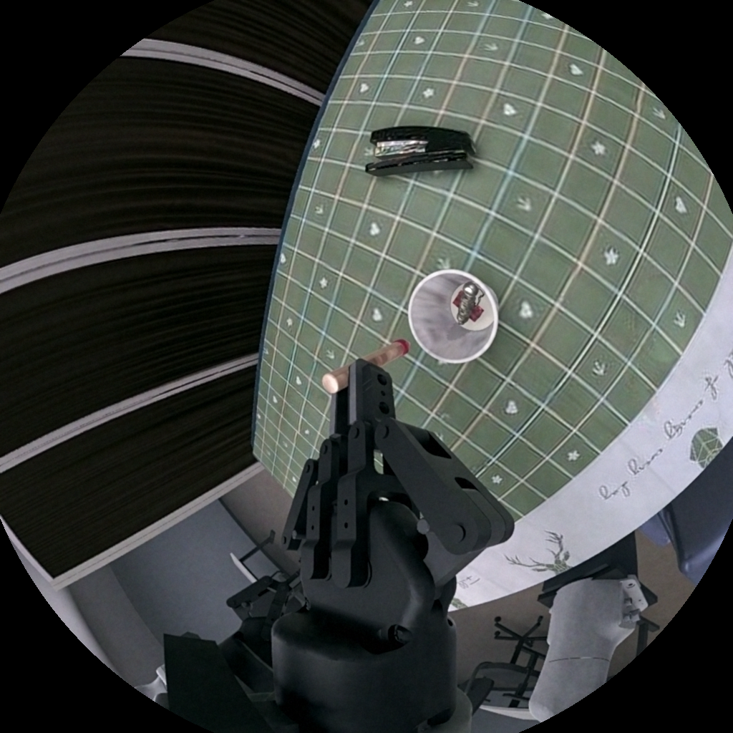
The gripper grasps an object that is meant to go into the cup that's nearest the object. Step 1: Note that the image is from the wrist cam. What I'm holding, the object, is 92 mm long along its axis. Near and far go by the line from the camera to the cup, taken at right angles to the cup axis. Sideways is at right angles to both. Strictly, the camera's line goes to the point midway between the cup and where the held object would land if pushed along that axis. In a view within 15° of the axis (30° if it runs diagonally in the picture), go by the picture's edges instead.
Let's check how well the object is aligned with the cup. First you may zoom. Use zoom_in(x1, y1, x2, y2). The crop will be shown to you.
zoom_in(300, 210, 530, 440)
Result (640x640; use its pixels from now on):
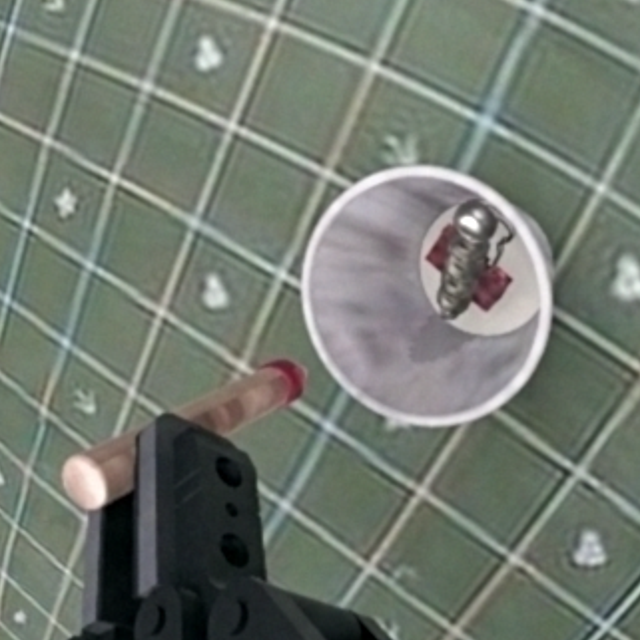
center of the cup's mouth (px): [419, 299]
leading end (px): [305, 369]
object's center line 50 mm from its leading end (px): [207, 419]
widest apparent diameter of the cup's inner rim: 246 px
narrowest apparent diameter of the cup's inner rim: 226 px
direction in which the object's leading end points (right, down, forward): [0.57, -0.29, 0.77]
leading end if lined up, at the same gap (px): [398, 309]
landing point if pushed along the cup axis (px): [331, 356]
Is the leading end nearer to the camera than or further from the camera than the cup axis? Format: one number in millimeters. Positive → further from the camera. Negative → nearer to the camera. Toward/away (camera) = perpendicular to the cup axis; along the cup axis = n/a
32.8
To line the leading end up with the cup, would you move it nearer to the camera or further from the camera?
nearer
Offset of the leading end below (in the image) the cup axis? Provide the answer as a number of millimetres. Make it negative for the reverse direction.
3.2
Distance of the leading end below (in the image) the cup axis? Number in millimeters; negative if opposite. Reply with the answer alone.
3.2
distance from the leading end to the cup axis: 32.9 mm
